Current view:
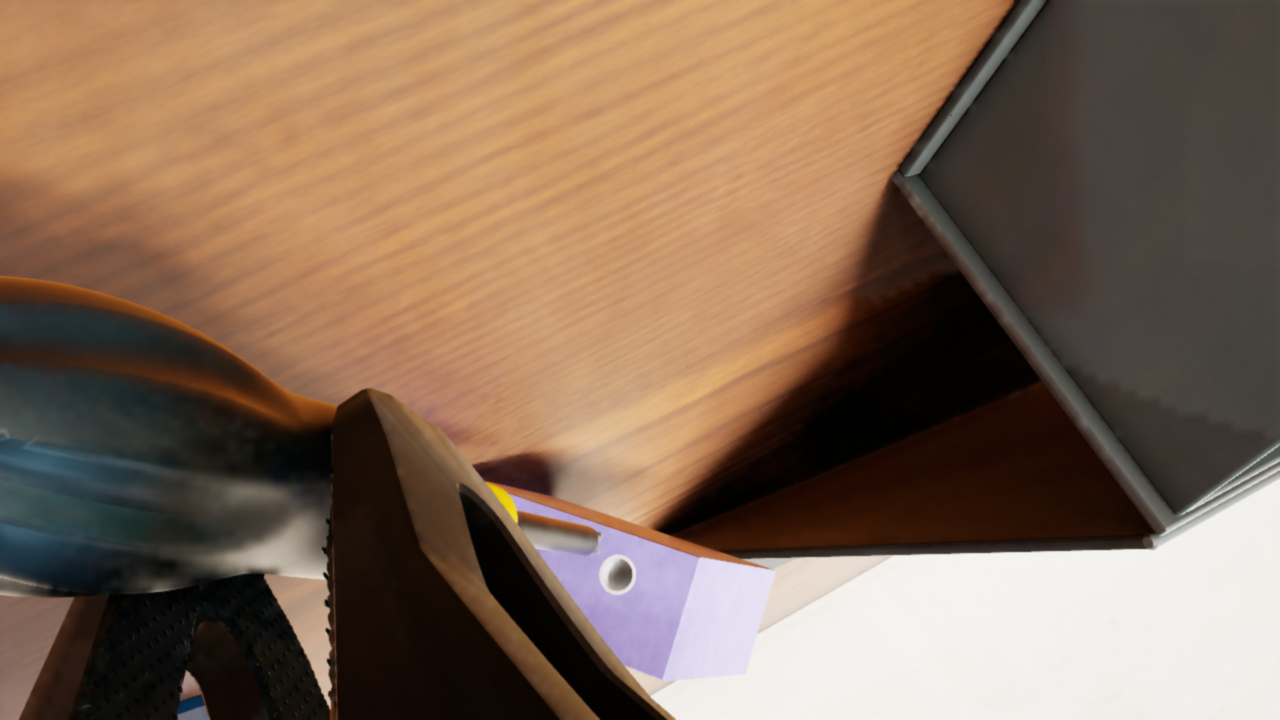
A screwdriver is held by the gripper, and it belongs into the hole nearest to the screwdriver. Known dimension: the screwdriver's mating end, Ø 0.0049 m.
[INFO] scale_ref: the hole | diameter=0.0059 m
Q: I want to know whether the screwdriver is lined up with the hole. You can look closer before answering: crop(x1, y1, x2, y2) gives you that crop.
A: crop(450, 420, 740, 710)
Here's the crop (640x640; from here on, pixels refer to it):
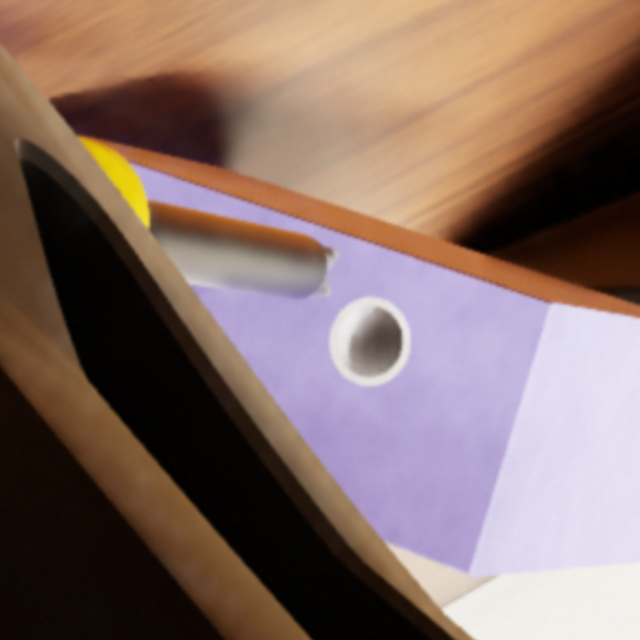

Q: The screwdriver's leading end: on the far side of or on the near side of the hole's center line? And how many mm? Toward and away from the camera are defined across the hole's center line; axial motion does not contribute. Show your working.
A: Leading end at (322, 271), hole at (369, 341)
Gap along the axis ≈ 20.7 mm
Pushed straight in, it lands at (422, 288)
Its miss has a component of 44.5 px to the near side
Scale that way ≈ 11.19 px/mm
Offset = 44.5 / 11.19 = 4.0 mm
So: Near side, 4.0 mm

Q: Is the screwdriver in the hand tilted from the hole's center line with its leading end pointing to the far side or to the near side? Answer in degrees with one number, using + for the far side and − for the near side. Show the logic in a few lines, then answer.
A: Leading end at (322, 271)
30 mm back along its center line: (176, 243)
If it were straight, that would be at (140, 240)
The difference has a component of 35.4 px to the near side
At about 13.53 px/mm, that's 35.4 / 13.53 = 2.6 mm
Its tail end leans asin(2.6 / 30) = 5° that way, so its leading end points to the far side
So: +5

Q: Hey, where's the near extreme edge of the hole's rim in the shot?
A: (402, 346)

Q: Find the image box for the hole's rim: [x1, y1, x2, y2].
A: [337, 305, 402, 377]

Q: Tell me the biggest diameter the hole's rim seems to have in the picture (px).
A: 72 px

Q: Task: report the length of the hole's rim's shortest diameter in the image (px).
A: 65 px

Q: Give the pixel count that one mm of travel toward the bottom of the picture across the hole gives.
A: 12.2

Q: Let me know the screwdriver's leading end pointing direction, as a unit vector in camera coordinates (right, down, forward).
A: [0.29, 0.20, 0.94]

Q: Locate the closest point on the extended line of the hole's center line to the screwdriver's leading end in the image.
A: (265, 329)

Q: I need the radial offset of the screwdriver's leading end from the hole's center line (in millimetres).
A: 6.3 mm
